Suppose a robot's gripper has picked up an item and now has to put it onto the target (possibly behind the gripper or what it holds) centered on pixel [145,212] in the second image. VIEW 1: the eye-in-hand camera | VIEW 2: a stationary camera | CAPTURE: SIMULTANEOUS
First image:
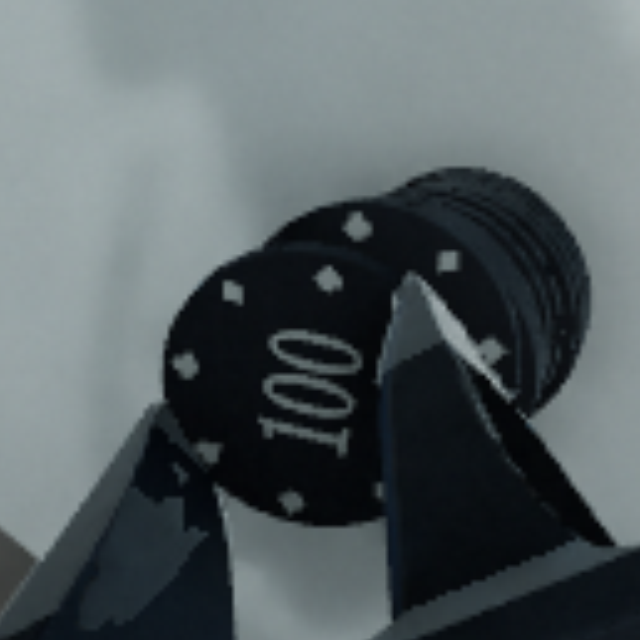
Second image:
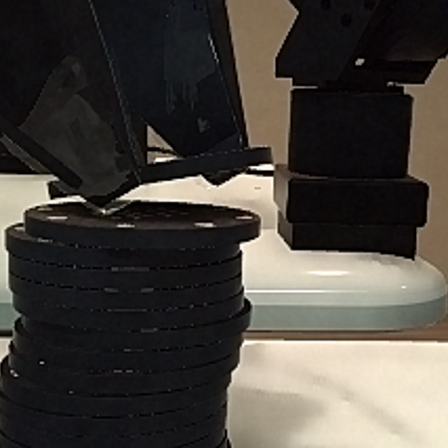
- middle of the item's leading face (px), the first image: [314, 382]
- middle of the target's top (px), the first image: [368, 349]
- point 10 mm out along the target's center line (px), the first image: [343, 372]
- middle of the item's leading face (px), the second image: [164, 181]
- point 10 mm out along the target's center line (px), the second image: [146, 152]
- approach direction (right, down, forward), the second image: [-0.05, 0.99, 0.15]
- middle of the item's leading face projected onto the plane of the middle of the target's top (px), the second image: [163, 209]
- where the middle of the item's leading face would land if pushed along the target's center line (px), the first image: [327, 371]

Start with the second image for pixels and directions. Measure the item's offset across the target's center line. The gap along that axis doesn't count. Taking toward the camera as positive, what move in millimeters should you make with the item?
5.7 mm

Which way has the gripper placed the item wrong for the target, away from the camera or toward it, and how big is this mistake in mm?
Away from the camera, 5.7 mm.

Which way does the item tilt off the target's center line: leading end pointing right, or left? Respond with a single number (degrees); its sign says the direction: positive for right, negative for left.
11

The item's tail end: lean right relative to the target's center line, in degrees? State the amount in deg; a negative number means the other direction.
-11

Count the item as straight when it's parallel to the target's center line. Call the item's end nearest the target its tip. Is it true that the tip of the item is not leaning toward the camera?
No

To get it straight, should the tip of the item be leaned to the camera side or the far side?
Lean it 5° to the far side.
